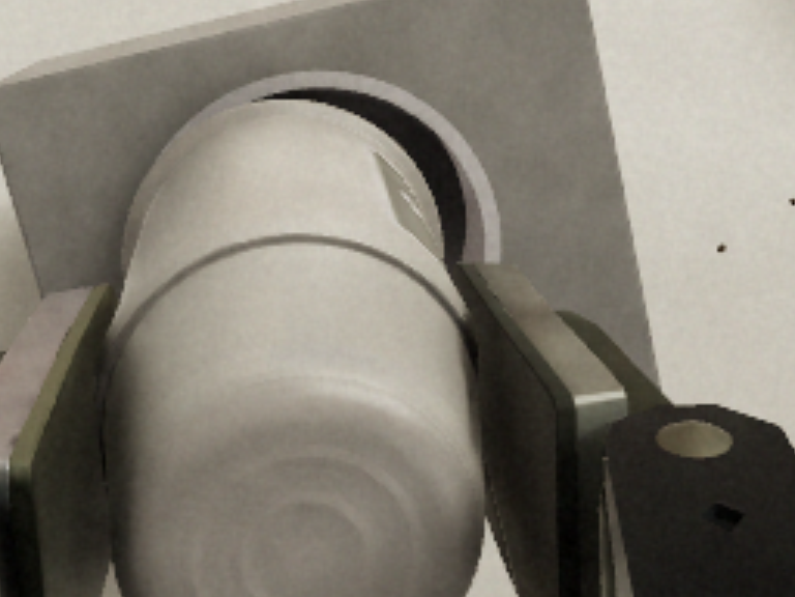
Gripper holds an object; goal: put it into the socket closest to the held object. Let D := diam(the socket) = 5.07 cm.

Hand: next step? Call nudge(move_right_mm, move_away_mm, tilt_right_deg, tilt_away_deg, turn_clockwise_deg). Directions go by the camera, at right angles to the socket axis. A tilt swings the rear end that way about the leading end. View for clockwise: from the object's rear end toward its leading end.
nudge(4.8, 1.6, 0, 0, 0)
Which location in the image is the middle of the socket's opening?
(318,256)
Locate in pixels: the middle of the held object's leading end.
(285,252)
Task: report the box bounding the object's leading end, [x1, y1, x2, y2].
[126, 98, 439, 398]
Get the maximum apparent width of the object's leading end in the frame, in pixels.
315
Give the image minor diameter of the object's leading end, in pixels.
299
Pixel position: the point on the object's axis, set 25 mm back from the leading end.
(289,318)
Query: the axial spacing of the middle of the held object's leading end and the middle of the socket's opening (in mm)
0.9
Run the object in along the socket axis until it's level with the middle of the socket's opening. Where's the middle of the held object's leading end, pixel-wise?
(285,250)
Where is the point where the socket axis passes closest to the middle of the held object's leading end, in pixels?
(319,258)
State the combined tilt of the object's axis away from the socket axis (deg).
0
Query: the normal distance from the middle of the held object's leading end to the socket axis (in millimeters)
5.1
